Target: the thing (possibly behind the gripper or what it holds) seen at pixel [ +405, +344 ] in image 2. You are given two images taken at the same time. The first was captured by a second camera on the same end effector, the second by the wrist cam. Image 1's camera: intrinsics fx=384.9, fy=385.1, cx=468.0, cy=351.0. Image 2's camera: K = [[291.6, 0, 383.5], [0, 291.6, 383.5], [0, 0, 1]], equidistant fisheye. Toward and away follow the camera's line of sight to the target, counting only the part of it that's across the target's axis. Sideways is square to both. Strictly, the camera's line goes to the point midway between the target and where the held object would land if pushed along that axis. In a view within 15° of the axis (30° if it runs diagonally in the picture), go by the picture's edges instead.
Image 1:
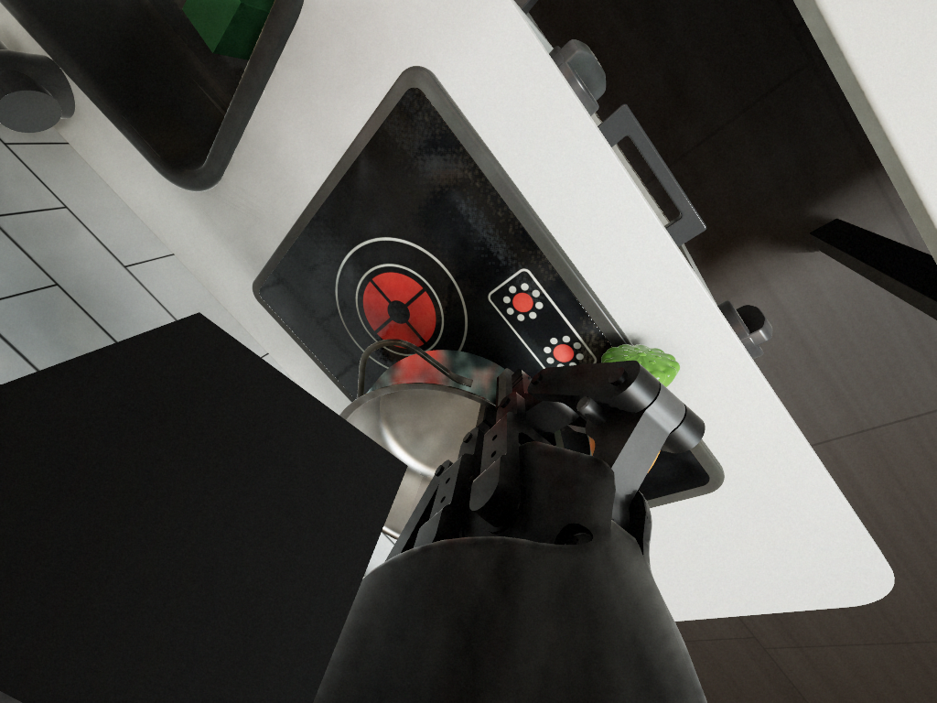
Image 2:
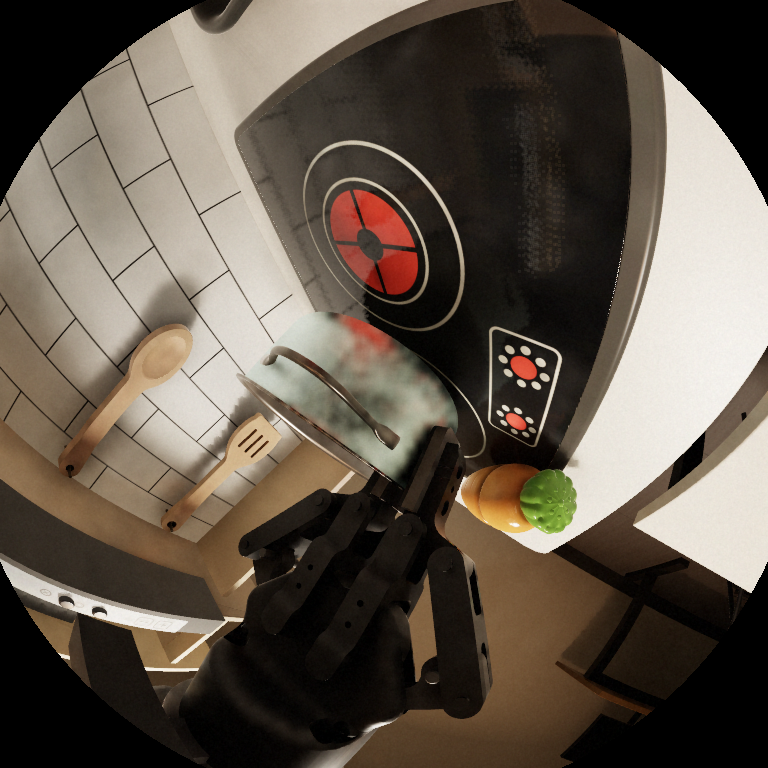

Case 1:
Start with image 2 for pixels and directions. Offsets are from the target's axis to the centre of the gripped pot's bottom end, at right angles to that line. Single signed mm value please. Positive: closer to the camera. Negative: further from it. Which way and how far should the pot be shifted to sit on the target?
23.2

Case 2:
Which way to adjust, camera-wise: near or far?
Near.

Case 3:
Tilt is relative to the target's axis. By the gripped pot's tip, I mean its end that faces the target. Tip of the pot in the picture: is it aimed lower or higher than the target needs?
higher

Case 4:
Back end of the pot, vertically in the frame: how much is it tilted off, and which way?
10°, down

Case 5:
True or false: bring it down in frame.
False

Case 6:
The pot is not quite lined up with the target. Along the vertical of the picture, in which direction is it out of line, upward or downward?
Downward
